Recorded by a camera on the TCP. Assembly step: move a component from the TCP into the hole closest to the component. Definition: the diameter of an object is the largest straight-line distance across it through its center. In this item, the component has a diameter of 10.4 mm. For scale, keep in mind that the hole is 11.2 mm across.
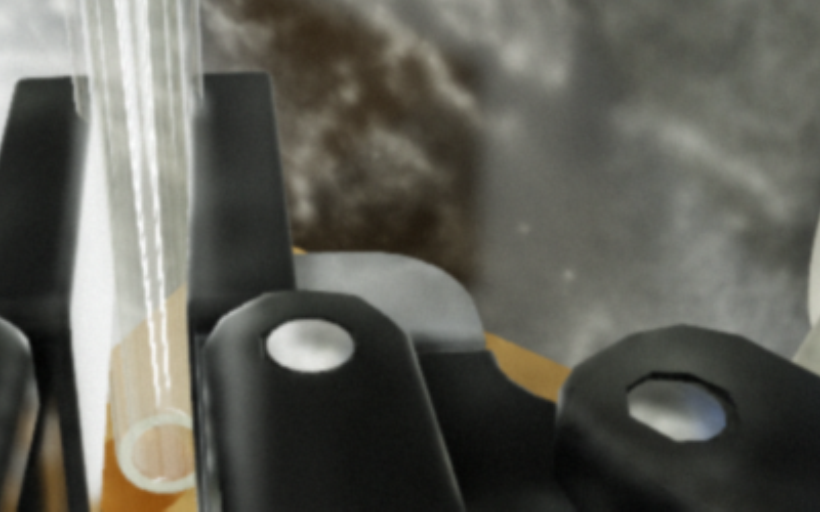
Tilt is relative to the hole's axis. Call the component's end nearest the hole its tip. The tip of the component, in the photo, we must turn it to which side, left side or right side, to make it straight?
right

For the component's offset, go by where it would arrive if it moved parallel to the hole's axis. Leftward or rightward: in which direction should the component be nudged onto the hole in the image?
Leftward

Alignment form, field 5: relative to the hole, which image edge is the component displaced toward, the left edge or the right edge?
Right edge
